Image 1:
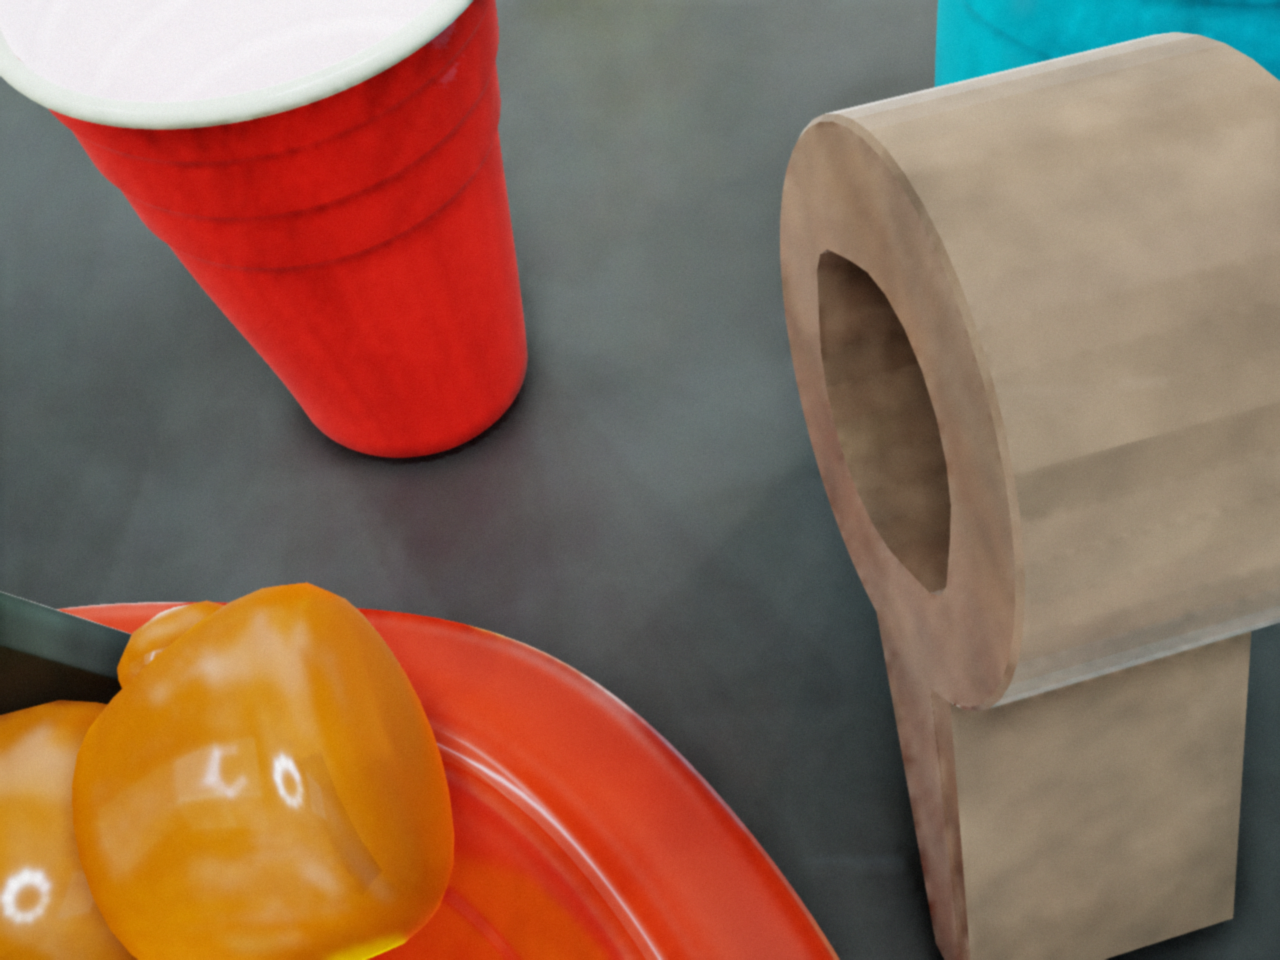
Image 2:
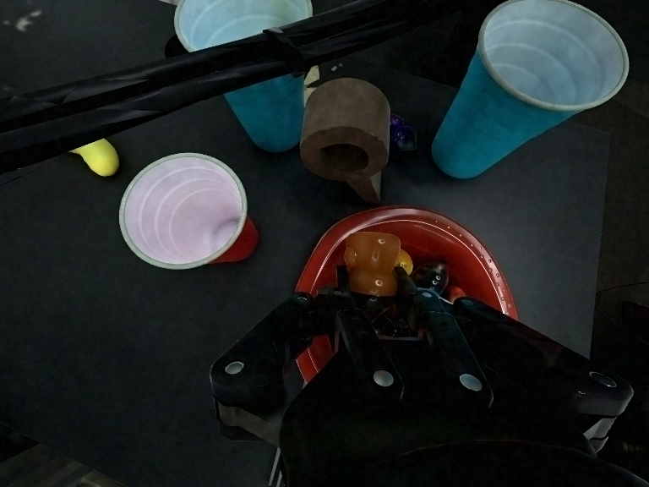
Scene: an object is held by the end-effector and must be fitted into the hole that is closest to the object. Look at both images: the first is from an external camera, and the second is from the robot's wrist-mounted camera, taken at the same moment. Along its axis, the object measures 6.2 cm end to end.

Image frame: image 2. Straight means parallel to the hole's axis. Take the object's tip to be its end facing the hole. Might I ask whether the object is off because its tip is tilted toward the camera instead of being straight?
Yes
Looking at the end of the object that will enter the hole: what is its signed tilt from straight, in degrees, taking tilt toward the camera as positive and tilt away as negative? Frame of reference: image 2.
12°
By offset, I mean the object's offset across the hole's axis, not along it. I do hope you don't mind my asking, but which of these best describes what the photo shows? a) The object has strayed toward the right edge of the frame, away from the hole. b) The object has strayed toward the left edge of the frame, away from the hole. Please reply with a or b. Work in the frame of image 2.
a
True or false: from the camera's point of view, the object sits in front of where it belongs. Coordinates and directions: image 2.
True
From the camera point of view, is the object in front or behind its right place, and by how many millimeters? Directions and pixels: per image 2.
In front, 1.2 mm
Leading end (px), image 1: (399, 731)
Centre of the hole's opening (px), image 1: (877, 419)
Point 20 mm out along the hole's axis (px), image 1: (708, 464)
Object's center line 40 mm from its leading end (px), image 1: (21, 895)
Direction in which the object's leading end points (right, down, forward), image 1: [0.91, -0.40, -0.05]
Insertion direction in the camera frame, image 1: [0.96, -0.26, 0.11]
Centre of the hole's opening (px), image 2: (343, 159)
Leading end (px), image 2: (372, 232)
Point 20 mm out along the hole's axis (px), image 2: (341, 182)
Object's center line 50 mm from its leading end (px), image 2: (368, 305)
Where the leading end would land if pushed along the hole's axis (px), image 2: (375, 158)
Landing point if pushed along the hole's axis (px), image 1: (973, 569)
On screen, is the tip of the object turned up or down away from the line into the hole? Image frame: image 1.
up
